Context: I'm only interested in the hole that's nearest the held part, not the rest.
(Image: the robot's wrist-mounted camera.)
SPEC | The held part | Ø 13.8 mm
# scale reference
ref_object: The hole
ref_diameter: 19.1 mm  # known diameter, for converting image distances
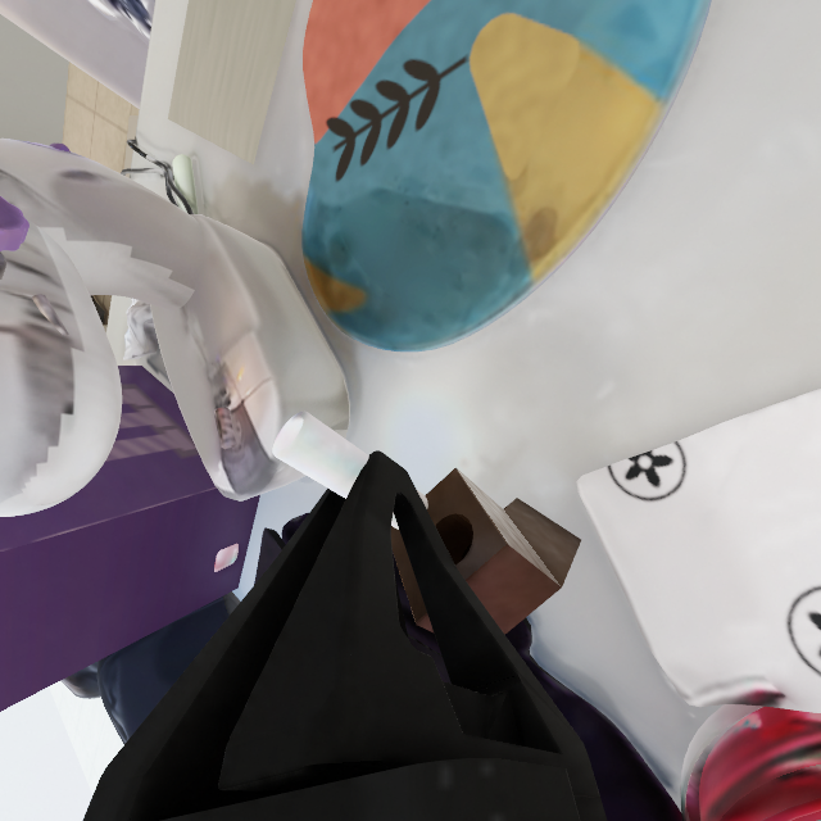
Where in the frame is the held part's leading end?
(411, 512)
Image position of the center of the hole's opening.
(449, 539)
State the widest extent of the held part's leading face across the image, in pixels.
43
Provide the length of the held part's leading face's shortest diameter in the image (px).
28
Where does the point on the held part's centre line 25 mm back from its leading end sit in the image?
(358, 477)
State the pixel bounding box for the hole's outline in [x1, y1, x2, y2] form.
[427, 514, 473, 567]
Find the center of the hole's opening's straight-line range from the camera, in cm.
14.0 cm
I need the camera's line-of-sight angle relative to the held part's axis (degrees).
49
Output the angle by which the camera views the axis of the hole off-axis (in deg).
43
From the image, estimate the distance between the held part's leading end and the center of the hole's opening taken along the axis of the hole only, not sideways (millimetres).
18.1
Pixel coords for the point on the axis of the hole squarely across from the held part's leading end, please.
(416, 516)
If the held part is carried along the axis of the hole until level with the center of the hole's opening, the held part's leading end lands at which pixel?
(444, 534)
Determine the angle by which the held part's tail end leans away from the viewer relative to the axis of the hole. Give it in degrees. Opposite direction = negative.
-1
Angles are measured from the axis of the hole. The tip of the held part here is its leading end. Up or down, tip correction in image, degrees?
Down 2°
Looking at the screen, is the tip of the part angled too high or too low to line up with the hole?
Too high
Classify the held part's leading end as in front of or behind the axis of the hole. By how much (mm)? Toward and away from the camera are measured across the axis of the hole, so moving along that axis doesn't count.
3.4 mm behind
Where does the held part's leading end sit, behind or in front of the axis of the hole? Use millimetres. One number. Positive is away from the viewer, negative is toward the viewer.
3.4
